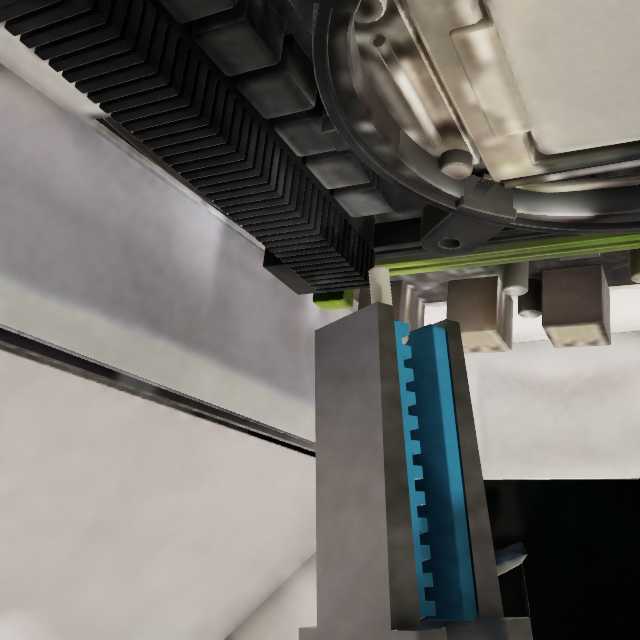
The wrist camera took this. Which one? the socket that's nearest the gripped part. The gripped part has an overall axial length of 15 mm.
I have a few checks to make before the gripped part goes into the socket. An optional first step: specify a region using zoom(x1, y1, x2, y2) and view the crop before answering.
zoom(260, 170, 490, 400)
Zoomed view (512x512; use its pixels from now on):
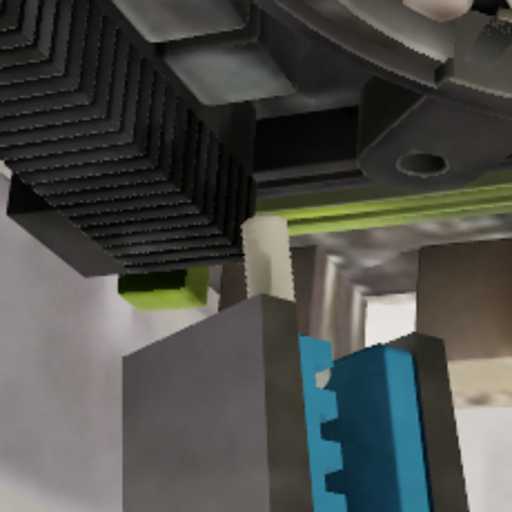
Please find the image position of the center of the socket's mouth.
[422, 165]
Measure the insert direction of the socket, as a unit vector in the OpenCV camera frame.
[0.10, -0.94, 0.34]
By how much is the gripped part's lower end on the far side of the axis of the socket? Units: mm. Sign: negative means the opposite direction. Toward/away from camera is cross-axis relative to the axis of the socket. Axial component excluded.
-8.5
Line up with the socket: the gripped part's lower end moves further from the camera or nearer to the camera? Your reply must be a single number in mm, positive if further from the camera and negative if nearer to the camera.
8.5
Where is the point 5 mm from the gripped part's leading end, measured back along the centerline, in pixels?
[269, 275]
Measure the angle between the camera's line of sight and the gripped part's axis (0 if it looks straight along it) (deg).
66
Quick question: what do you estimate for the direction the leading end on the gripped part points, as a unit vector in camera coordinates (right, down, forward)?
[-0.06, -0.94, 0.35]
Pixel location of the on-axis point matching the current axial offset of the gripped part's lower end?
[418, 267]
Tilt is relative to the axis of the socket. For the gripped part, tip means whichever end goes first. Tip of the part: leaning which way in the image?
Left
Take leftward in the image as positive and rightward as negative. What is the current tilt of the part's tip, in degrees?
9°
